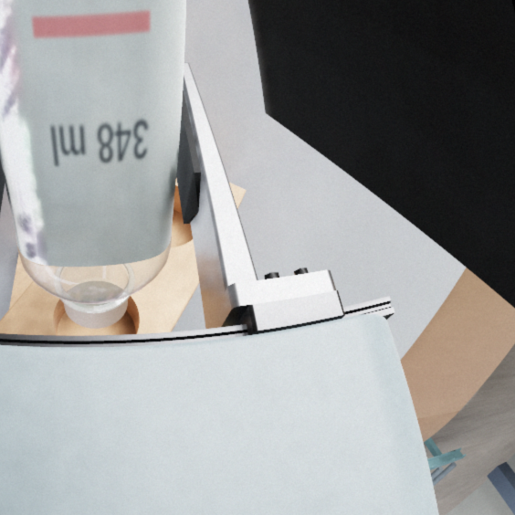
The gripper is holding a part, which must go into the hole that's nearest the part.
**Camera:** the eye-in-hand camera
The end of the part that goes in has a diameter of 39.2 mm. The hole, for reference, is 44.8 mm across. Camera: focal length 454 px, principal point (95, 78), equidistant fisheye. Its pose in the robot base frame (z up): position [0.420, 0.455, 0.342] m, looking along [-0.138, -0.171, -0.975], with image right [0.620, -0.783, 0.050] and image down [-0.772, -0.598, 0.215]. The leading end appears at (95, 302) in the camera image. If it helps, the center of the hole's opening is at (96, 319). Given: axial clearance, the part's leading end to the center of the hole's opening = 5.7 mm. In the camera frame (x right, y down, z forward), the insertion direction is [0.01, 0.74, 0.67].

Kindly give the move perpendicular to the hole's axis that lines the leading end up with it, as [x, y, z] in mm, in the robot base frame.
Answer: [-3.1, -2.2, 6.6]
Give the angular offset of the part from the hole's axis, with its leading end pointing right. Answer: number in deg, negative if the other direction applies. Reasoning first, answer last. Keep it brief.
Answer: Leading end at (95, 302)
50 mm back along its center line: (91, 239)
If it were straight, that would be at (95, 263)
The difference has a component of 2.7 px left
At about 2.32 px/mm, that's 2.7 / 2.32 = 1.2 mm
Its rear end leans asin(1.2 / 50) = 1° that way, so its leading end points right
Answer: 1
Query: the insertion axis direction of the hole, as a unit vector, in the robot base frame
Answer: [-0.66, -0.56, -0.49]
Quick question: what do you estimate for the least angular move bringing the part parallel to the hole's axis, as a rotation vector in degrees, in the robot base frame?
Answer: [10, -11, -1]
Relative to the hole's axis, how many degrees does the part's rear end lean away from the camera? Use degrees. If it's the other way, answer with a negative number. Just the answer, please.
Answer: 14
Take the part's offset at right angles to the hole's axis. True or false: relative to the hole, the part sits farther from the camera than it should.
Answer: True
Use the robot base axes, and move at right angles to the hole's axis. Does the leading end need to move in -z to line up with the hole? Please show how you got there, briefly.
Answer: Move right ≈ 0.0 mm, along [0.63, -0.77, 0.04]
Move away from the camera ≈ -7.6 mm, along [0.40, 0.29, -0.87]
z: 0.0 × 0.04 + -7.6 × -0.87 = 6.6 mm
Answer: No
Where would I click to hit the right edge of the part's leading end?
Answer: (127, 300)
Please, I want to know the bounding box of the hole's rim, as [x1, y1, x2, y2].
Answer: [53, 280, 139, 359]
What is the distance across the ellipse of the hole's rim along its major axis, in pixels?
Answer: 86
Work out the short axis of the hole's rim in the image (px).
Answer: 78
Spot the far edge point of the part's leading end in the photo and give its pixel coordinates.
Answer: (95, 277)
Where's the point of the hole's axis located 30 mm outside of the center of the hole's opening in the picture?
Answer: (95, 300)
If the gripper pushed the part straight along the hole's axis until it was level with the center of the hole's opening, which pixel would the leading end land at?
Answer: (95, 305)
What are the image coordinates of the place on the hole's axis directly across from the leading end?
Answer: (96, 315)
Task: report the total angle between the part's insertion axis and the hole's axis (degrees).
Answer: 14
